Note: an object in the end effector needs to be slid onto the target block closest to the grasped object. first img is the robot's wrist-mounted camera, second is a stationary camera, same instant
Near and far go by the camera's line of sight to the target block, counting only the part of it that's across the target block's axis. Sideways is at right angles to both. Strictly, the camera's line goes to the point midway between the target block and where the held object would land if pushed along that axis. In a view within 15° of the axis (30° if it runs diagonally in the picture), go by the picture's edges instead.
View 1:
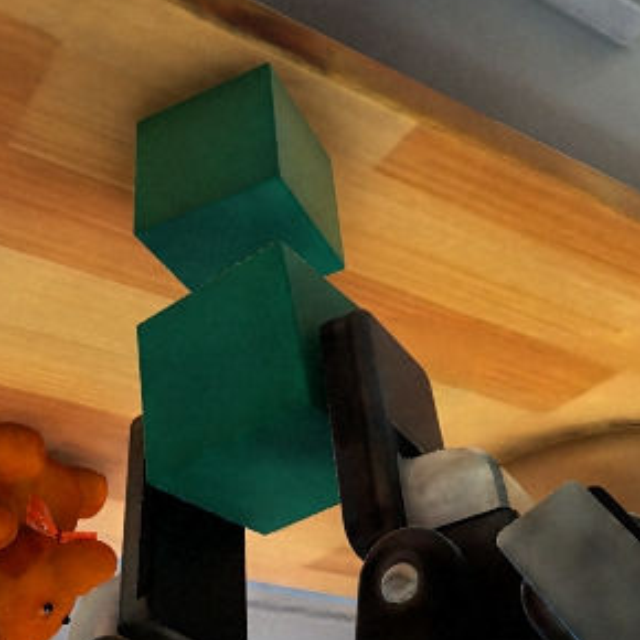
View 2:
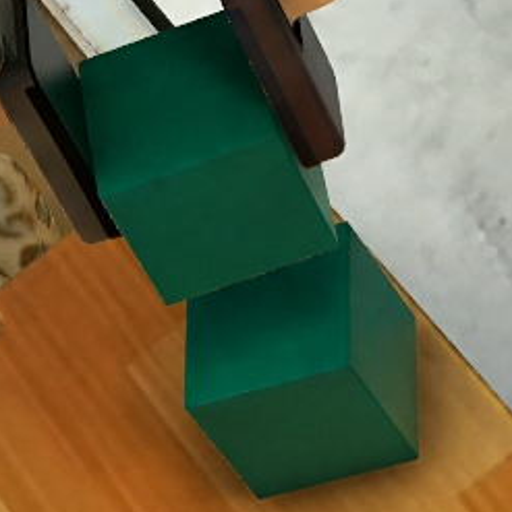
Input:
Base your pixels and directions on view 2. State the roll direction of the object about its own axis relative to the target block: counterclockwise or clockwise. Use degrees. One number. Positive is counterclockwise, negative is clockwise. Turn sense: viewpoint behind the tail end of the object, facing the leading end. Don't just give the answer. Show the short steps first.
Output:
Across its leading end, its midline runs from (154, 240) to (325, 180)
Matched to the target block, that would run from (153, 228) to (326, 191)
So it's rolled about 9° counterclockwise
Answer: 9
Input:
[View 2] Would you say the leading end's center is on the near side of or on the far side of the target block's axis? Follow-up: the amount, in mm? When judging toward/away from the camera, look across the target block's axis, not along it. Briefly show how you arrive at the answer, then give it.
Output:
View 2: leading end at (239, 210), target block at (265, 313)
View 1: leading end at (258, 322), target block at (242, 253)
Let g be the gap along the axis, d the offset away from view 2's camera, and s the offset to the right in view 2
s ≈ 6.5 mm
In view 2 it looks 15.4 mm out along the axis: 0.69 g + 0.72 d - 0.01 s = 15.4
In view 1 it looks 11.5 mm out along the axis: 0.78 g - 0.37 d - 0.51 s = 11.5
Solving: g = 20.1 mm, d = 2.3 mm
Answer: far side, 2.3 mm
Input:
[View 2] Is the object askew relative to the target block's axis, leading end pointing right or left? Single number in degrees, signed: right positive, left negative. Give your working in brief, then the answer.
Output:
Leading end at (239, 210)
20 mm back along its center line: (195, 132)
If it were straight, that would be at (184, 136)
The difference has a component of 10.8 px right
At about 6.52 px/mm, that's 10.8 / 6.52 = 1.7 mm
Its tail end leans asin(1.7 / 20) = 5° that way, so its leading end points left
Answer: -5
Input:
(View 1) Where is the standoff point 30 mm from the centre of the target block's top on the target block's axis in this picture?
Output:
(250, 395)
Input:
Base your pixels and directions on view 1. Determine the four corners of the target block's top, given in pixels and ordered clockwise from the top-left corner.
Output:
(130, 235), (279, 175), (347, 270), (212, 317)
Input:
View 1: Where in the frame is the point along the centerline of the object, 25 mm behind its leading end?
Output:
(280, 454)
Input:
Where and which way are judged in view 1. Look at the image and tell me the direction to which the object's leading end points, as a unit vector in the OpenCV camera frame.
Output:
[-0.11, -0.81, 0.58]
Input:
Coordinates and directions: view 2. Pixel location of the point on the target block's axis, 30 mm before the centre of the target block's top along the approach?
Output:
(184, 206)
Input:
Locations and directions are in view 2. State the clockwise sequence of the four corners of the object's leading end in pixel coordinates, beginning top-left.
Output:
(142, 173), (311, 114), (340, 248), (165, 309)
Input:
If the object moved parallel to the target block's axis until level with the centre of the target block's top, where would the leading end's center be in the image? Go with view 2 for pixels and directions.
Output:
(292, 281)
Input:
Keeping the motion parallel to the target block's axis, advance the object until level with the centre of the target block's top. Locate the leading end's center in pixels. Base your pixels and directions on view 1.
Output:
(252, 229)
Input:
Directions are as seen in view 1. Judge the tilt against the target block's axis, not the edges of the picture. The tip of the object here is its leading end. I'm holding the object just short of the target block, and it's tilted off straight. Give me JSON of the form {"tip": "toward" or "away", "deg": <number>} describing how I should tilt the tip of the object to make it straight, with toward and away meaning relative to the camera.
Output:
{"tip": "toward", "deg": 3}
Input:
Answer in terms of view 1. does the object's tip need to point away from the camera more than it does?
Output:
no
